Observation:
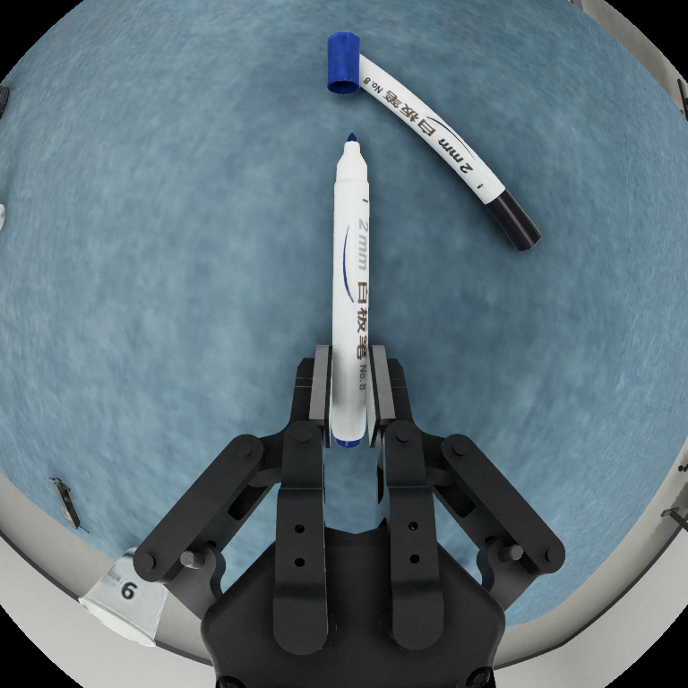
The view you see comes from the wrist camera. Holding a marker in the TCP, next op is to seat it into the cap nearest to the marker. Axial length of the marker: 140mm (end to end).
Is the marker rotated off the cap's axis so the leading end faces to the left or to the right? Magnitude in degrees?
0°
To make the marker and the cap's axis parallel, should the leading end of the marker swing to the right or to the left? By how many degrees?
0°
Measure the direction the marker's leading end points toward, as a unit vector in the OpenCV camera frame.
[0.01, -0.99, -0.16]
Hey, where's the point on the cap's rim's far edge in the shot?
[343, 93]
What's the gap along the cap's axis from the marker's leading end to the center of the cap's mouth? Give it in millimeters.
24.4 mm
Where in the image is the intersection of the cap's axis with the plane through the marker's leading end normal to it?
[343, 132]
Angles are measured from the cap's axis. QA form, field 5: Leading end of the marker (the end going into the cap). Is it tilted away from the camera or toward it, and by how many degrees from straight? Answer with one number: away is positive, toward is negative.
10°
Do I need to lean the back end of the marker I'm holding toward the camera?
No.
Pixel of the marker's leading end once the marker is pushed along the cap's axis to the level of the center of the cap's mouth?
[352, 89]
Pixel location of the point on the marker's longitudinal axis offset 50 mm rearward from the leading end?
[351, 238]
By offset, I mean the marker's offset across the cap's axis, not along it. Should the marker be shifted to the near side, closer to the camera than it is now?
Yes
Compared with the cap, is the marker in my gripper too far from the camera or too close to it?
It's too far from the camera.
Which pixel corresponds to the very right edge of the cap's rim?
[357, 87]
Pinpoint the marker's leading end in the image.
[352, 133]
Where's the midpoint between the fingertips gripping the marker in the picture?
[349, 372]
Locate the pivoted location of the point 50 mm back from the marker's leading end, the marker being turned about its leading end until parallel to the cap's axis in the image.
[351, 240]
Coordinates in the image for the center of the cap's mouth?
[343, 87]
